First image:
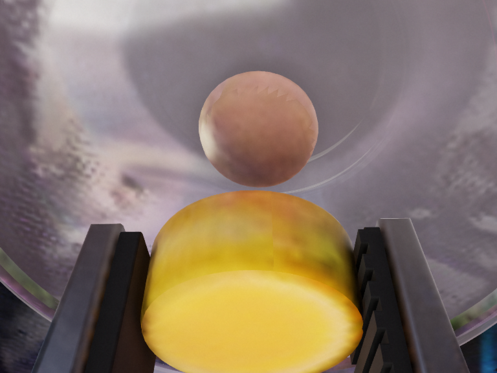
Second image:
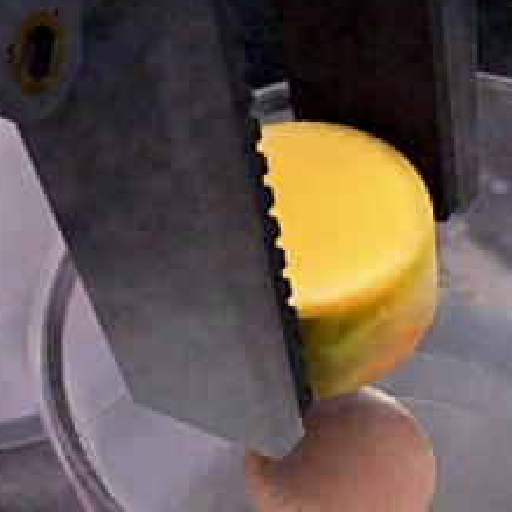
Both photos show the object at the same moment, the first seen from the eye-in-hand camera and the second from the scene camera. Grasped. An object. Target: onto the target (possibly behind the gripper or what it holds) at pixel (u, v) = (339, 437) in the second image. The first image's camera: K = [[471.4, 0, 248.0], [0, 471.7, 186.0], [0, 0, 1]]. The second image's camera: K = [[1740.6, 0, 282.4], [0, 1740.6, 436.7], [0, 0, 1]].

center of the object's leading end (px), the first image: (252, 257)
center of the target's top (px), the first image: (258, 150)
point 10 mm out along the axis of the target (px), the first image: (257, 182)
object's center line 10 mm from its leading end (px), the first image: (250, 311)
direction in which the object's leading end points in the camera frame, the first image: [0.03, -0.68, 0.74]
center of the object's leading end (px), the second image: (304, 298)
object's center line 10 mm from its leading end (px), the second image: (299, 238)
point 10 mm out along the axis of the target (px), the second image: (341, 388)
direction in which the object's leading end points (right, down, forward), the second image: [0.07, 0.62, 0.78]
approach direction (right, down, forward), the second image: [0.00, 0.59, 0.81]
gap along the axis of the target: 22.7 mm
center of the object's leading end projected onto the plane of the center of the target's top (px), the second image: (303, 414)
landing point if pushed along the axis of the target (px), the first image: (255, 174)
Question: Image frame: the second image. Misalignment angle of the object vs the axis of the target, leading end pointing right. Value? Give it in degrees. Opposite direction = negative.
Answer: 4
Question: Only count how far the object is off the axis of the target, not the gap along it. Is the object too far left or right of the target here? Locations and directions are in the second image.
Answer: left
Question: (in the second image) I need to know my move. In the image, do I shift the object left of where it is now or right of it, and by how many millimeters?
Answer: Right of it, 4.6 mm
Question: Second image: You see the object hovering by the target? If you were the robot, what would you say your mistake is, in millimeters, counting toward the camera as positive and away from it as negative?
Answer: -3.5 mm
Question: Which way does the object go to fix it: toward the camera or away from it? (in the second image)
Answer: Toward the camera, 3.5 mm.
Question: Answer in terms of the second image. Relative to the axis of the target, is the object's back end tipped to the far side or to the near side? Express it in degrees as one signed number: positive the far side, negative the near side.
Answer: 2
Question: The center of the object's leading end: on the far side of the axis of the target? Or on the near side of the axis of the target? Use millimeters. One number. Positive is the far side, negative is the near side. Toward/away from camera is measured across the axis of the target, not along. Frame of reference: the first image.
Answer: 5.7
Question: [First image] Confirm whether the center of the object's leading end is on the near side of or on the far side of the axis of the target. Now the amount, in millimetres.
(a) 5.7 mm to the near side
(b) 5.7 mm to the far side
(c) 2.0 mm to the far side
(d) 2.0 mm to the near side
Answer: b
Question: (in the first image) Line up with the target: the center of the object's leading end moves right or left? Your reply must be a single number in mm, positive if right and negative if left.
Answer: 0.4
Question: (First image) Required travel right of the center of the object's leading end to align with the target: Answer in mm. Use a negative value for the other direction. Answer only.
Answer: 0.4
